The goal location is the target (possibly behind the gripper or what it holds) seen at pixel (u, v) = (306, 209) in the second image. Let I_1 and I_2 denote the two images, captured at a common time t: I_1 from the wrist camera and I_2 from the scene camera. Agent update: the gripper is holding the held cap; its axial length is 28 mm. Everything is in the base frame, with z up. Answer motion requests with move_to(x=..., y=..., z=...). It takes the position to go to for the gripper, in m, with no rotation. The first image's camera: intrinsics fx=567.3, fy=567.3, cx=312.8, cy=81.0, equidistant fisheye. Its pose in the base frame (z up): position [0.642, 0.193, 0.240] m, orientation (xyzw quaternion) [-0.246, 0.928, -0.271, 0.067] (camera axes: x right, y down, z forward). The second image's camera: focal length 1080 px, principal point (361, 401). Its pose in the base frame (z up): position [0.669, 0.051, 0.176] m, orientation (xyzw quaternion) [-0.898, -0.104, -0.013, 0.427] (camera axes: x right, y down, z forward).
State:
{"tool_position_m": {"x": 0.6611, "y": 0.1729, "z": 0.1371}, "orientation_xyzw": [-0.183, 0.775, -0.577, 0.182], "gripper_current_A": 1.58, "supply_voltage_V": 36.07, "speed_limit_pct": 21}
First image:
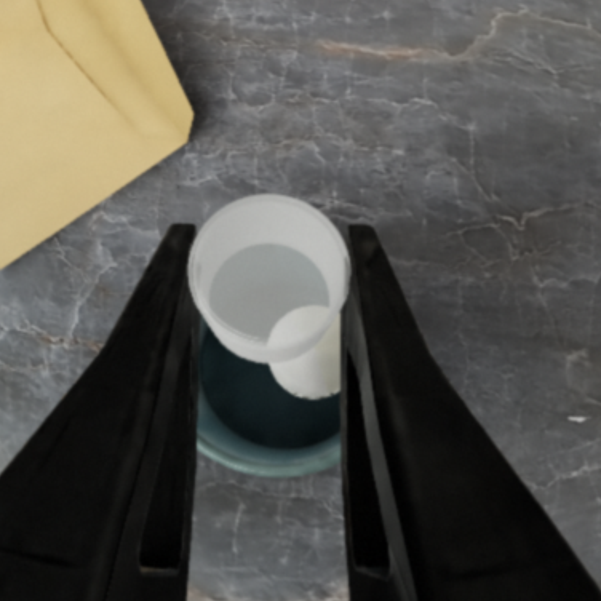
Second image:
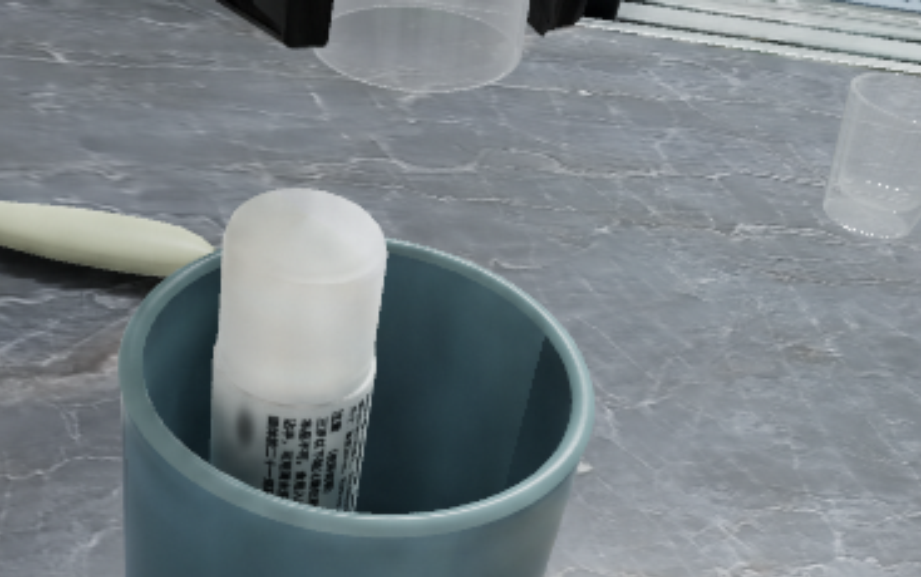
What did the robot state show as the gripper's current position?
{"x": 0.6611, "y": 0.1729, "z": 0.1371}

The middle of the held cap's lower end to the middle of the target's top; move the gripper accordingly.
move_to(x=0.6490, y=0.1760, z=0.1101)

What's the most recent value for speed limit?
21%

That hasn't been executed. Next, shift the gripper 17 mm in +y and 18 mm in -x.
move_to(x=0.6431, y=0.1899, z=0.1371)
